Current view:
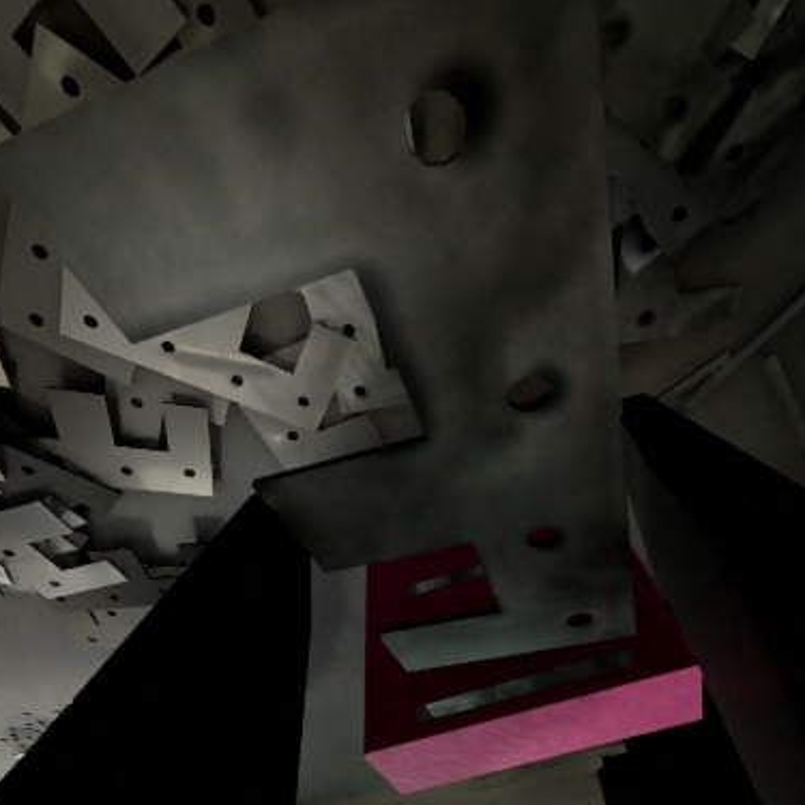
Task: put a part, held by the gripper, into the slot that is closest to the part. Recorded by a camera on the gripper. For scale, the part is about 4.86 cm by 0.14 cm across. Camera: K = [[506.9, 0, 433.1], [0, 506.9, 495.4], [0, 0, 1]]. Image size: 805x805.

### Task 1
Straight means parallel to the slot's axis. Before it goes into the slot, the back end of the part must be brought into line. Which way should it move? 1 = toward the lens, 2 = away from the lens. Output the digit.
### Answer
2
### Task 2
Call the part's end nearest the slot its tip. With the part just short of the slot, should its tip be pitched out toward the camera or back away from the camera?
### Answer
Out toward the camera
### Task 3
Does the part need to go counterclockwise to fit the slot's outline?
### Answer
Yes
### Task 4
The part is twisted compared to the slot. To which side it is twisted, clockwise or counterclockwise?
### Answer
Clockwise
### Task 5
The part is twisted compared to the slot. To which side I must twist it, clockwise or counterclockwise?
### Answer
Counterclockwise
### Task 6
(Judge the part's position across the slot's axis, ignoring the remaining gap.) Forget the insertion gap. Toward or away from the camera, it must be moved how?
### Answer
Away from the camera
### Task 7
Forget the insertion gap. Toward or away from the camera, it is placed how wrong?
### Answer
Too much toward the camera
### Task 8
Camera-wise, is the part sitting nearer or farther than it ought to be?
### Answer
nearer
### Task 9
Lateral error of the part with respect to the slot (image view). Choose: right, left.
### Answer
Right
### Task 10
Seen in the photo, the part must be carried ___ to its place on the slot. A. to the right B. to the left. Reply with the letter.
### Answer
B
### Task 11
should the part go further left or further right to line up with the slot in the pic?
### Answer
further left
